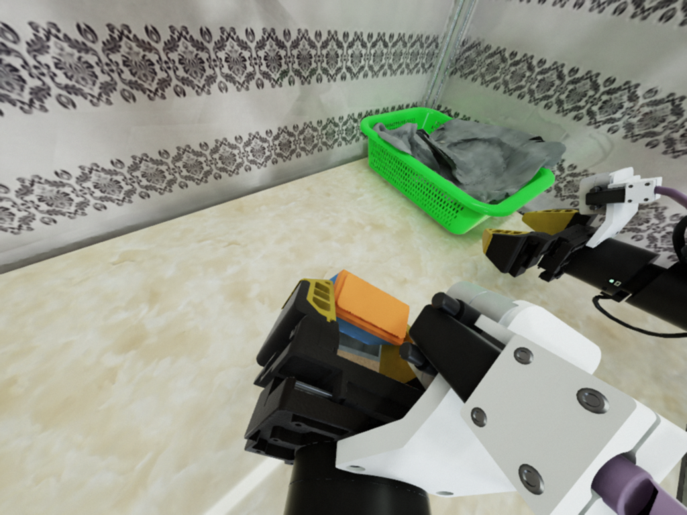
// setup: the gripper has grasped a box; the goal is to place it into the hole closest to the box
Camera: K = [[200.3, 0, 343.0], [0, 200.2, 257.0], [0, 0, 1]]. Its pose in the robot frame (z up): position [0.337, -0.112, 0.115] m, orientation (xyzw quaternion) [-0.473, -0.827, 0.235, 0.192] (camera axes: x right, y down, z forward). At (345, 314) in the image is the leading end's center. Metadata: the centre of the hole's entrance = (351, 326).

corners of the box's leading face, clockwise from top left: (322, 284), (376, 313), (368, 344), (308, 316)
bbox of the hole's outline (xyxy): [312, 296, 383, 357]
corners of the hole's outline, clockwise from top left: (324, 296), (383, 319), (378, 357), (312, 335)
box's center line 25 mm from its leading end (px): (358, 311)
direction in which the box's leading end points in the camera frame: [-0.43, 0.36, 0.83]
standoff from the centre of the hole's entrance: 1 mm
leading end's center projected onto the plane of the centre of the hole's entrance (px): (344, 314)
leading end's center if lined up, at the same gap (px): (352, 326)
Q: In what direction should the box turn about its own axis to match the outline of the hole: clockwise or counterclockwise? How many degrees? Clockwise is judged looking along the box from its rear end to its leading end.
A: 6° counterclockwise
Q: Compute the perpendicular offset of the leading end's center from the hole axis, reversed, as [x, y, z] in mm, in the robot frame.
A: [4.9, 11.1, -4.8]
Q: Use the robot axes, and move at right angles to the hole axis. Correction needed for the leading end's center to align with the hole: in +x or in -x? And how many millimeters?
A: 5 mm +x
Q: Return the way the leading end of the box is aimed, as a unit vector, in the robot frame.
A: [0.00, -0.39, -0.92]
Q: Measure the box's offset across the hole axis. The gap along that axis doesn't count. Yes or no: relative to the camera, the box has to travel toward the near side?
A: No
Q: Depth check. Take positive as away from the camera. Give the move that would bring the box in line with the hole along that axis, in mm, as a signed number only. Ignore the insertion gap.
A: +5
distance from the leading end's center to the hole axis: 13 mm
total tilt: 1°
